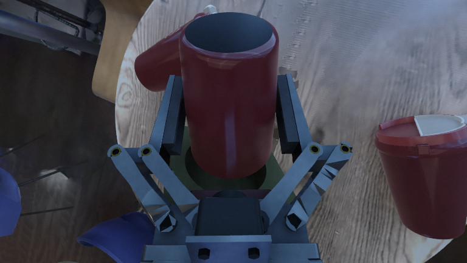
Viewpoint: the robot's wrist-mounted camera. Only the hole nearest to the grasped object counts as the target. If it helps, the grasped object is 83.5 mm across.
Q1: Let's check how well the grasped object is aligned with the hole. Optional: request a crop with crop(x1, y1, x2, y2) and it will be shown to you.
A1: crop(120, 10, 360, 250)
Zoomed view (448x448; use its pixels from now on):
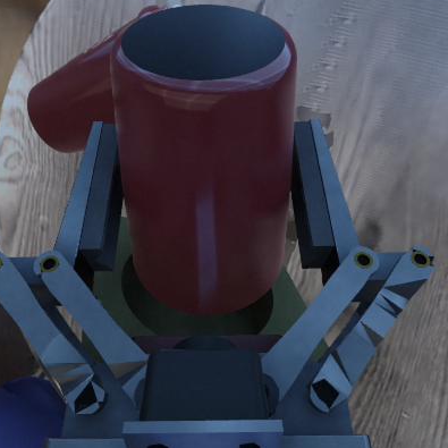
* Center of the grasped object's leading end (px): [208, 245]
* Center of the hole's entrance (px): [199, 282]
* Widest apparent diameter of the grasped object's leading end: 151 px
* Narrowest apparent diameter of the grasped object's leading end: 123 px
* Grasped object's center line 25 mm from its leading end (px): [207, 216]
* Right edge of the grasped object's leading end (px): [283, 259]
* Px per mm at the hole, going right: 1.7
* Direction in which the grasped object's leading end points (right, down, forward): [0.01, 0.63, 0.78]
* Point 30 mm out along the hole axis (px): [211, 242]
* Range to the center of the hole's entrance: 21.4 cm
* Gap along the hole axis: 2.14 cm
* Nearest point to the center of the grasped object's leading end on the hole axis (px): [207, 254]
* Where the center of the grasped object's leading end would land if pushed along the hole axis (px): [200, 272]
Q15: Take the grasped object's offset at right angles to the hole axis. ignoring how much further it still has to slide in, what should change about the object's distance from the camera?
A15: make it closer
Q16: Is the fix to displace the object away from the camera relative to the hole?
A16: No
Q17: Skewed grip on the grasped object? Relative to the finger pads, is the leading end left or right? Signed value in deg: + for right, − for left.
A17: 0
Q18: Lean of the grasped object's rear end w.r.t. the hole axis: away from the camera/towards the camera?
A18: Towards
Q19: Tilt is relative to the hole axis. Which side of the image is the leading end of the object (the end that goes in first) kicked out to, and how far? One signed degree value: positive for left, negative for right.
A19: -10°
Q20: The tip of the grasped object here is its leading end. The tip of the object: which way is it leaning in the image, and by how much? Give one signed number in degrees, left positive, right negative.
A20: -10°
